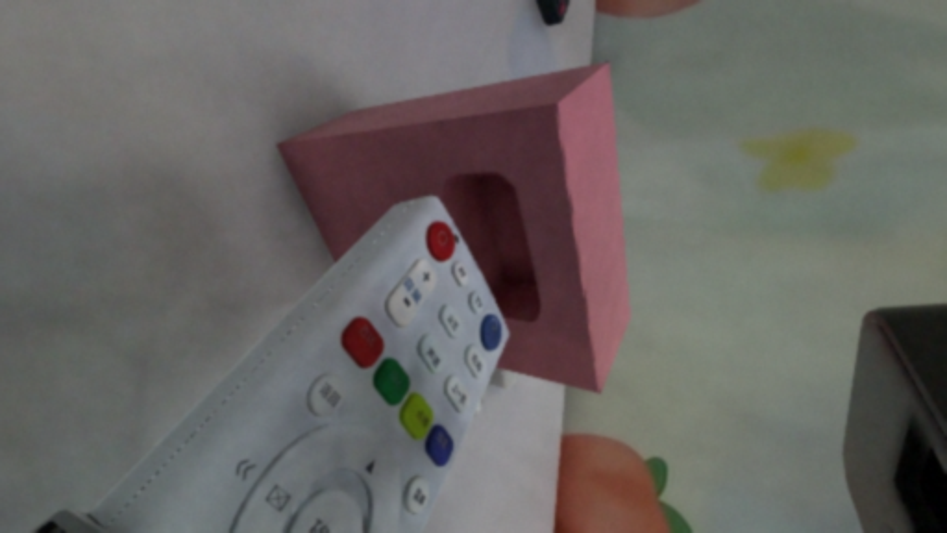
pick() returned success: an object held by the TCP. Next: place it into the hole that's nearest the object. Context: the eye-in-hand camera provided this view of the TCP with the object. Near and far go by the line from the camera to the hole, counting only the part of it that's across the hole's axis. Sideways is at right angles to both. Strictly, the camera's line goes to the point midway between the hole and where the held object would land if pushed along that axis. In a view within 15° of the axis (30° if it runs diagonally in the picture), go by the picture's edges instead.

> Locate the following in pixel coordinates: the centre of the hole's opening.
(493, 253)

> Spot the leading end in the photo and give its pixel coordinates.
(457, 269)

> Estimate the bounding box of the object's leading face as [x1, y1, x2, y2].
[401, 193, 506, 329]

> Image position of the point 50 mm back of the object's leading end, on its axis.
(353, 426)

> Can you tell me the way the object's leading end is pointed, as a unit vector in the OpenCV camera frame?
[0.39, -0.62, 0.68]

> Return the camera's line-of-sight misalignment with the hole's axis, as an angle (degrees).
45°

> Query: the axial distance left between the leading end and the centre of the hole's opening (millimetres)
16.0 mm

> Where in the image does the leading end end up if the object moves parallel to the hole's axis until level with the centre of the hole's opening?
(484, 240)

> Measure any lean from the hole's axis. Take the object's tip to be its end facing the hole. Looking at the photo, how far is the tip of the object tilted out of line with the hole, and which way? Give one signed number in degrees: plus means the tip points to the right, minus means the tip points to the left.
-7°

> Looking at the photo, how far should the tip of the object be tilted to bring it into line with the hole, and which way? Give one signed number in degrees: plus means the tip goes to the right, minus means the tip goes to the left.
7°

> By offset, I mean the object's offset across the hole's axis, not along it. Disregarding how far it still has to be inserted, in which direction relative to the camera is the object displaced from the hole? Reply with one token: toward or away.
toward

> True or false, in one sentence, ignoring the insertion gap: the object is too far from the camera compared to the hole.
False, it is not too far from the camera.

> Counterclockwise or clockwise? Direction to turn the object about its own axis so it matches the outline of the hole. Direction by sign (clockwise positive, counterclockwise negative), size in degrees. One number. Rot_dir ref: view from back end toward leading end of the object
+8

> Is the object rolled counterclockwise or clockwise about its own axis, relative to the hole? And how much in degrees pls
Counterclockwise, 8°
